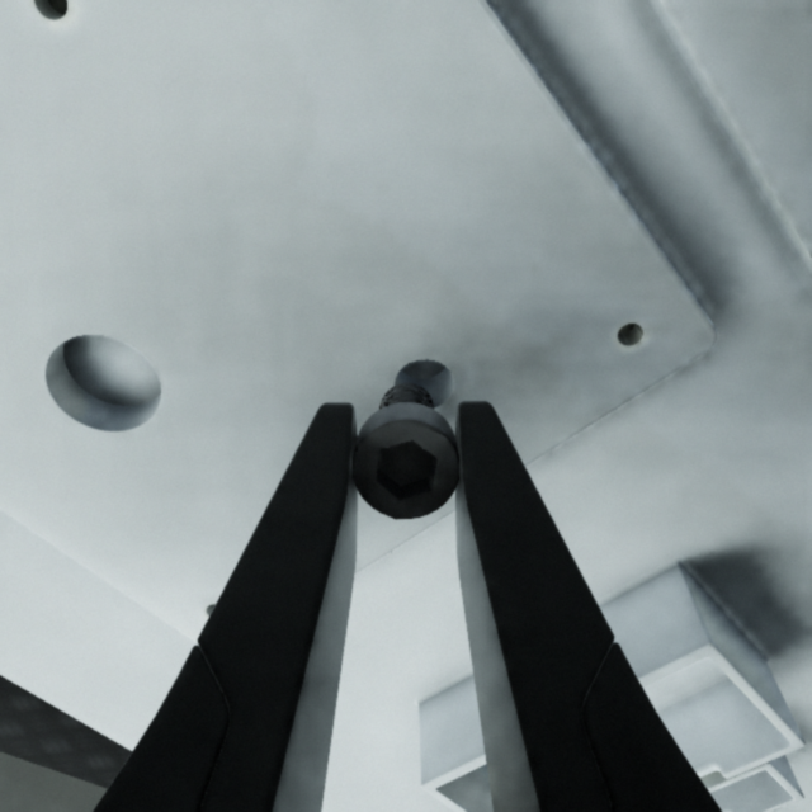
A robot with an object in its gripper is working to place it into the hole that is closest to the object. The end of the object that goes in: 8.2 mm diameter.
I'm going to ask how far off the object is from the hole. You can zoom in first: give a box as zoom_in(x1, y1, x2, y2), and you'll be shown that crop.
zoom_in(280, 310, 540, 570)
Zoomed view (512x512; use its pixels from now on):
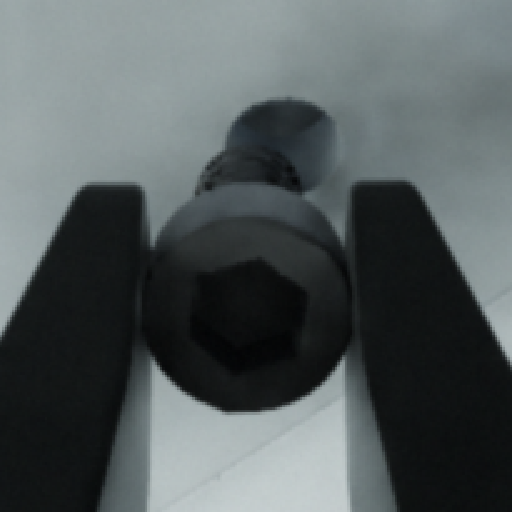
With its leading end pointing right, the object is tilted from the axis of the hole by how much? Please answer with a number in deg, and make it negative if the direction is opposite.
0
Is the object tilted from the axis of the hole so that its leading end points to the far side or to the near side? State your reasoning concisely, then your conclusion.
If it were straight, the object would be seen about 33° from end-on
It's seen about 15° from end-on
Its rear end leans 33 - 15 = 18° to the near side, so its leading end points to the far side
Answer: far side
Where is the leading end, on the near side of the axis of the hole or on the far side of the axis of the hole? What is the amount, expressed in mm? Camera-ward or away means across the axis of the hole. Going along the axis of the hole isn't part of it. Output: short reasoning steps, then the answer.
Leading end at [249, 194], hole at [283, 149]
Gap along the axis ≈ 2.9 mm
Pushed straight in, it lands at [248, 174]
Its miss has a component of 23.4 px to the far side
Scale that way ≈ 10.76 px/mm
Offset = 23.4 / 10.76 = 2.2 mm
Answer: far side, 2.2 mm
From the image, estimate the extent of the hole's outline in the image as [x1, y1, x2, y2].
[227, 99, 339, 196]
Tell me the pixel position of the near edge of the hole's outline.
[281, 99]
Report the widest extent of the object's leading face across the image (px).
107 px
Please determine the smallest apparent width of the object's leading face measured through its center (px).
102 px
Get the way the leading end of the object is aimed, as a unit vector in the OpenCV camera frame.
[0.00, -0.26, 0.97]
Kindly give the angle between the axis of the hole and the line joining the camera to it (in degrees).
31°
